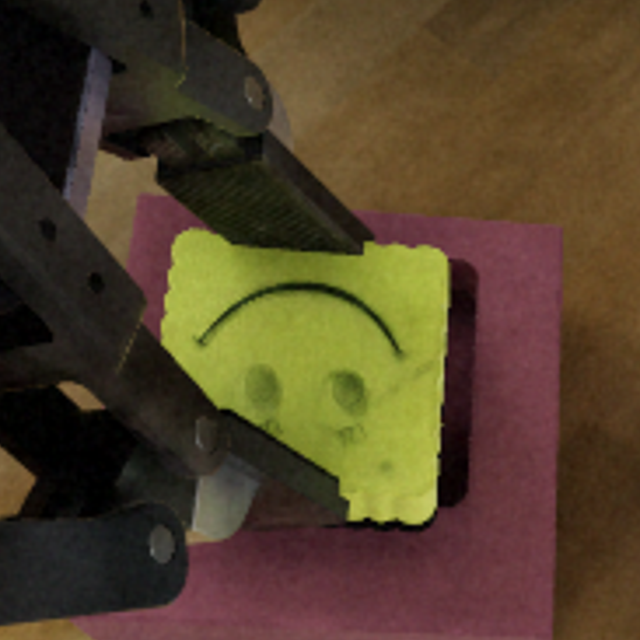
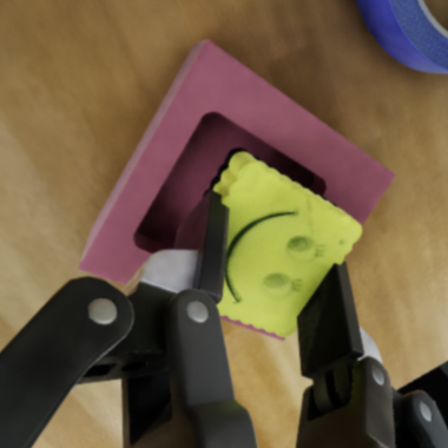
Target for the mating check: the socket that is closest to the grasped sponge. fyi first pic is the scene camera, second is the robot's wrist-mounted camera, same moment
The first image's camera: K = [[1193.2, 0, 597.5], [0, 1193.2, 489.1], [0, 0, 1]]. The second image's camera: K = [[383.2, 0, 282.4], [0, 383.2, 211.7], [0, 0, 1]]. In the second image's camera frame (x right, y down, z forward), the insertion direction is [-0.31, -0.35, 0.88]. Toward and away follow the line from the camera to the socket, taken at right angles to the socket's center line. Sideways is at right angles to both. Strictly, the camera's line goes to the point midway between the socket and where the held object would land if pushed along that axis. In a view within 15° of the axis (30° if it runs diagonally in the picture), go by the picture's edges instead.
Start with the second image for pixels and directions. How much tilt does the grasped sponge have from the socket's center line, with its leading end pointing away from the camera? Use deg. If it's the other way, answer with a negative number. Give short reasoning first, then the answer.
Leading end at [255, 233]
20 mm back along its center line: [270, 258]
If it were straight, that would be at [270, 257]
The difference has a component of 0.5 px away from the camera
At about 2.55 px/mm, that's 0.5 / 2.55 = 0.2 mm
Its back end leans asin(0.2 / 20) = 1° that way, so its leading end points towards the camera
Final answer: -1
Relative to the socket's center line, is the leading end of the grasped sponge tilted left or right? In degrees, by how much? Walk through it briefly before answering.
Leading end at [255, 233]
20 mm back along its center line: [270, 258]
If it were straight, that would be at [270, 257]
The difference has a component of 0.1 px right
At about 3.02 px/mm, that's 0.1 / 3.02 = 0.0 mm
Its back end leans asin(0.0 / 20) = 0° that way
Final answer: 0°
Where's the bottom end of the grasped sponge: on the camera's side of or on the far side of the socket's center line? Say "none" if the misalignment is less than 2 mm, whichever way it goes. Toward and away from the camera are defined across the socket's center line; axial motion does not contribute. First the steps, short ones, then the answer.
The second image: leading end at [255, 233], socket at [235, 212]
The first image: leading end at [313, 405], socket at [334, 371]
Let g be the gap along the axis, d the offset away from the second image's camera, and s the offset to the right in the second image
s ≈ 2.3 mm
In the second image it looks 10.8 mm out along the axis: 0.41 g + 0.91 d - 0.02 s = 10.8
In the first image it looks -5.8 mm out along the axis: 0.43 g - 0.64 d - 0.64 s = -5.8
Solving: g = 4.6 mm, d = 9.8 mm
Final answer: Far side
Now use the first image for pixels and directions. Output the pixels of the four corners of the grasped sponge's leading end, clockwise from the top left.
[196, 281], [450, 299], [436, 535], [162, 522]
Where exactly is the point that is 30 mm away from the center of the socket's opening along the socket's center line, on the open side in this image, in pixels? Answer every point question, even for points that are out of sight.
[320, 300]
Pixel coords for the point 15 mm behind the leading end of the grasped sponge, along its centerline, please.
[304, 374]
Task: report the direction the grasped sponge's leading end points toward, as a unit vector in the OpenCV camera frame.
[-0.12, 0.32, 0.94]
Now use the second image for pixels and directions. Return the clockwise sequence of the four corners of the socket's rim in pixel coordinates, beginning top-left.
[208, 106], [330, 183], [257, 296], [128, 244]
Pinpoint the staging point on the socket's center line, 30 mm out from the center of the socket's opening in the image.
[255, 246]
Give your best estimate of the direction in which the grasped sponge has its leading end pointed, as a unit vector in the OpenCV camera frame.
[-0.32, -0.36, 0.88]
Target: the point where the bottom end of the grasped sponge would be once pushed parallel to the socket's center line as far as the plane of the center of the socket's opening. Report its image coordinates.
[252, 228]
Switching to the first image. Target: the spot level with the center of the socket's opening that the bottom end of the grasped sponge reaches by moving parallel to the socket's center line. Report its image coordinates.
[315, 414]
